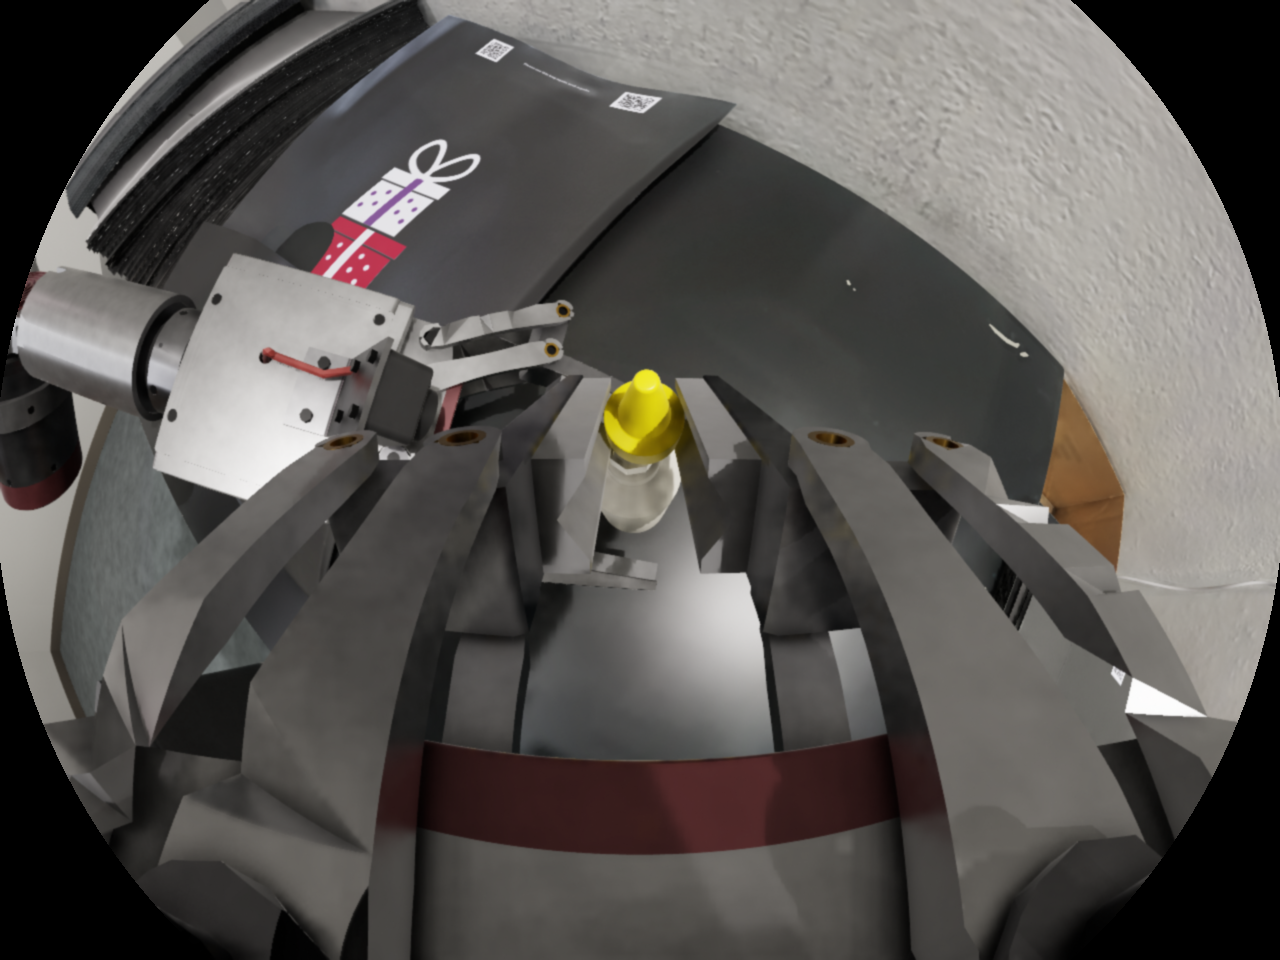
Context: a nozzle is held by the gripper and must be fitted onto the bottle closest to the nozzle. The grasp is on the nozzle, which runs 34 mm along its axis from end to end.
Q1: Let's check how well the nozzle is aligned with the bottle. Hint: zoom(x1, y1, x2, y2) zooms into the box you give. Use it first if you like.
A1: zoom(580, 350, 710, 480)
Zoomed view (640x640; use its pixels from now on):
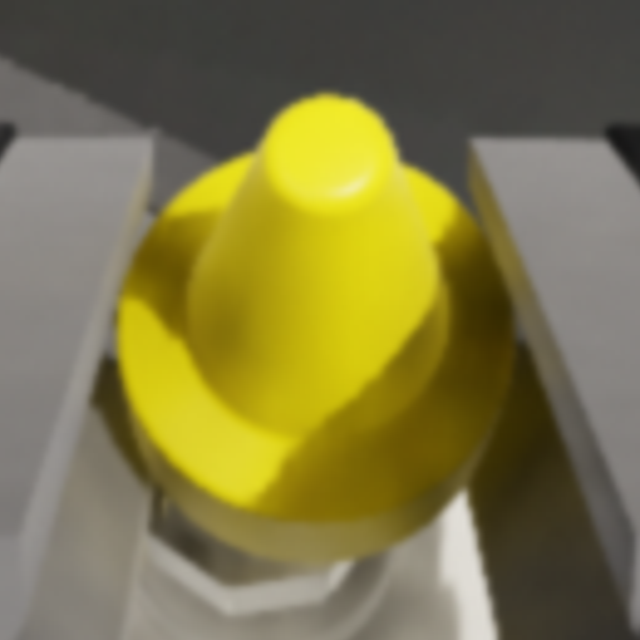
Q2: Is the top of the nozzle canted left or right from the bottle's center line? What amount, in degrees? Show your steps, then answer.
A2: Leading end at [312, 388]
30 mm back along its center line: [326, 185]
If it were straight, that would be at [327, 182]
The difference has a component of 0.6 px left
At about 24.17 px/mm, that's 0.6 / 24.17 = 0.0 mm
Its top leans asin(0.0 / 30) = 0° that way
Answer: 0 degrees
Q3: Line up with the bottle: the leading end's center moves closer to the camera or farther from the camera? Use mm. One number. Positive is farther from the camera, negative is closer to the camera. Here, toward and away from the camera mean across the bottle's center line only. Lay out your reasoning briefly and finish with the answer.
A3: Leading end at [312, 388], bottle at [257, 459]
Gap along the axis ≈ 8.5 mm
Pushed straight on, it lands at [309, 429]
Its miss has a component of 31.3 px farther from the camera
Scale that way ≈ 16.58 px/mm
Offset = 31.3 / 16.58 = 1.9 mm
Answer: -1.9
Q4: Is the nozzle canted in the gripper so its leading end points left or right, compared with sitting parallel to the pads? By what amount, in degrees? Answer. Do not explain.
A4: Left, 1 degree
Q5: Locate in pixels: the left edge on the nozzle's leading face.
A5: [129, 383]
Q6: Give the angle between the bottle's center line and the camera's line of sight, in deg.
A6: 15 degrees
